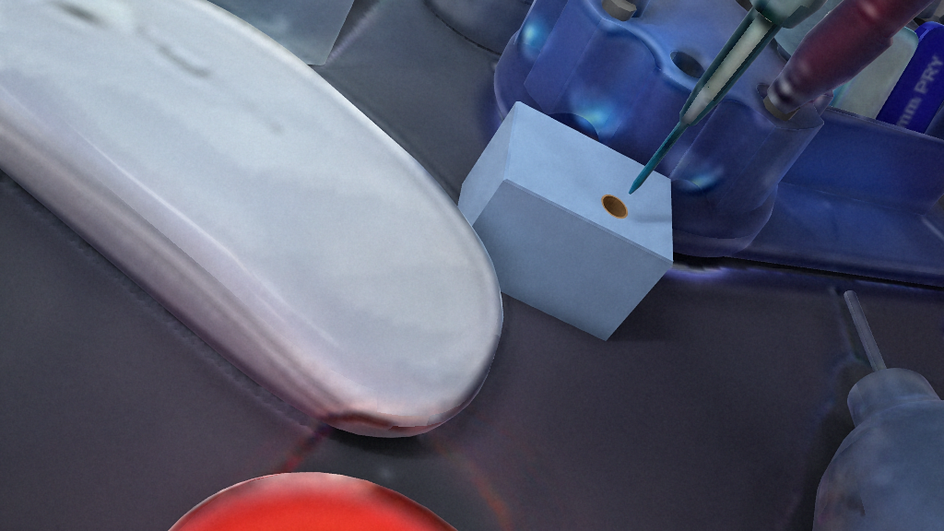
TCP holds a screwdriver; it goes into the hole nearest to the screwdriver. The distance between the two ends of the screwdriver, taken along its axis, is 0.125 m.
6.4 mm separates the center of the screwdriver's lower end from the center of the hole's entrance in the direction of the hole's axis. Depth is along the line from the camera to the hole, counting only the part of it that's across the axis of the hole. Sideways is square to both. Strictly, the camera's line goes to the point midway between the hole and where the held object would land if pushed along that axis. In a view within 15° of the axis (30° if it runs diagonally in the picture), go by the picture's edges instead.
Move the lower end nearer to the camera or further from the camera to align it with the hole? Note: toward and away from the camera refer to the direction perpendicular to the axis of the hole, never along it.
Further

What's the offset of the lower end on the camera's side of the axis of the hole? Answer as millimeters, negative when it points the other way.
3.6
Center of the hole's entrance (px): (614, 206)
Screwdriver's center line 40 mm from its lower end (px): (760, 22)
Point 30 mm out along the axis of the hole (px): (706, 90)
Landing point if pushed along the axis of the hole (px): (611, 216)
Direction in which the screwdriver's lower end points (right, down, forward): [-0.46, 0.66, 0.59]
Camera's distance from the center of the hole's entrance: 21.9 cm
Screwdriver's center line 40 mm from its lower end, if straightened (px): (762, 25)
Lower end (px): (629, 193)

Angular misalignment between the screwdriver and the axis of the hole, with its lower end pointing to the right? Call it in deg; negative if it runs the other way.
0.7
